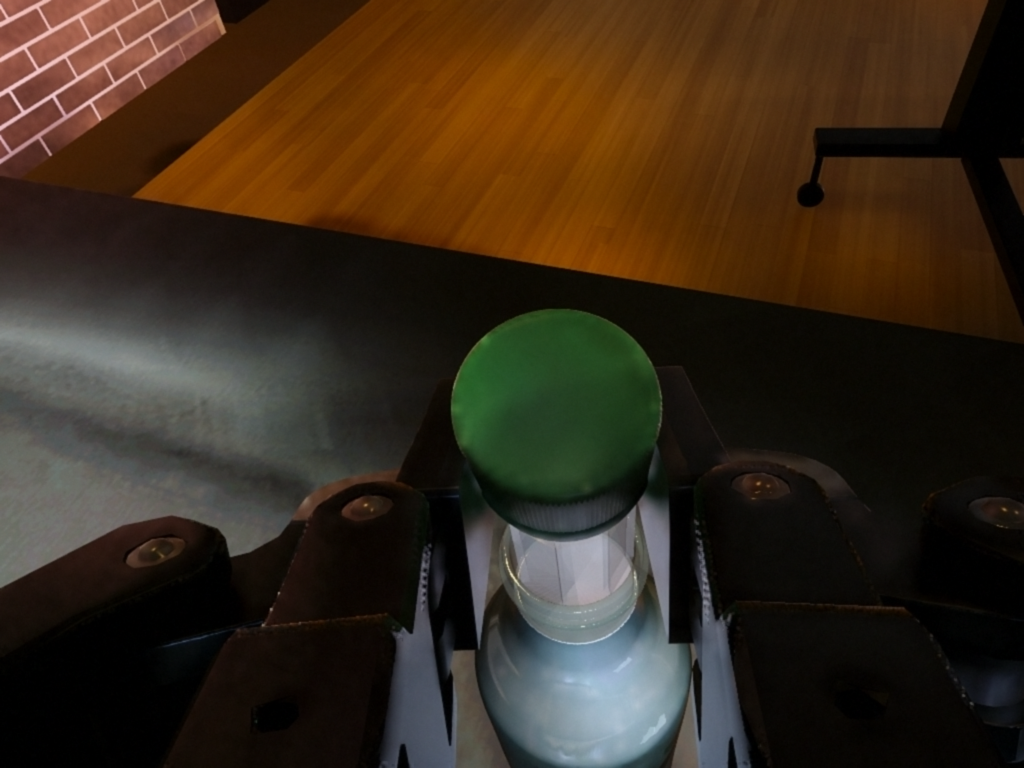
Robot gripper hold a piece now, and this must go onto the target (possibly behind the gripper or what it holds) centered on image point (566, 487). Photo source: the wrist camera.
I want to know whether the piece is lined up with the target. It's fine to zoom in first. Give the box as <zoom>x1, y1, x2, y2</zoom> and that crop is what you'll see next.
<zoom>440, 310, 780, 650</zoom>
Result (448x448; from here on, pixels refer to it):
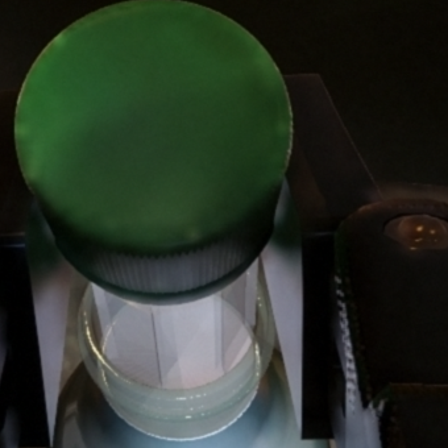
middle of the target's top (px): (166, 234)
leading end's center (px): (161, 193)
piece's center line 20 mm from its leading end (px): (152, 126)
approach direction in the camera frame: [0.10, 0.65, 0.75]
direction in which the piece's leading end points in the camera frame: [0.10, 0.40, 0.91]
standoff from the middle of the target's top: 6 mm
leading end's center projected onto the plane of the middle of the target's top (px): (163, 221)
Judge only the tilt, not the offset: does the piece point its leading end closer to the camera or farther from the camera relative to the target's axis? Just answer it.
farther
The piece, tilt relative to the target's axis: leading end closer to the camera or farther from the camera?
farther
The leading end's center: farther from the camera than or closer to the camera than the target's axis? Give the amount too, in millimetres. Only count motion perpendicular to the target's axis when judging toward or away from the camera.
farther, 2 mm
